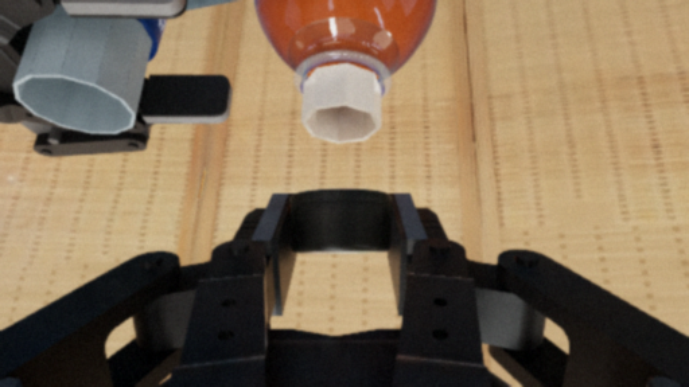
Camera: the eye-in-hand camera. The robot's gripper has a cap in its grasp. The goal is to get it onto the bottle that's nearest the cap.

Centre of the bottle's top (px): (341, 125)
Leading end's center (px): (340, 196)
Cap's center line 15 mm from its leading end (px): (341, 245)
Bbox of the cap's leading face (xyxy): [290, 188, 390, 202]
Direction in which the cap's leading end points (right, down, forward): [-0.01, -0.99, 0.15]
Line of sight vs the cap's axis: 82 deg
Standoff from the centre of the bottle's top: 23 mm
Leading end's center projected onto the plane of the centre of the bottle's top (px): (342, 131)

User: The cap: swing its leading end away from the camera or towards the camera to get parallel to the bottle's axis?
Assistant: Away

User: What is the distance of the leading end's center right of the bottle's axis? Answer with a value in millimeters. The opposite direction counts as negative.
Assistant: 0

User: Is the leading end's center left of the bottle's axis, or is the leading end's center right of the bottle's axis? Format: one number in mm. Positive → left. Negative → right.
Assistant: 0

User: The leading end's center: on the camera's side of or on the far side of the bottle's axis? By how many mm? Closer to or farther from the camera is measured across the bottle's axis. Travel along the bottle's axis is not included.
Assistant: Far side, 4 mm
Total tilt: 13 deg
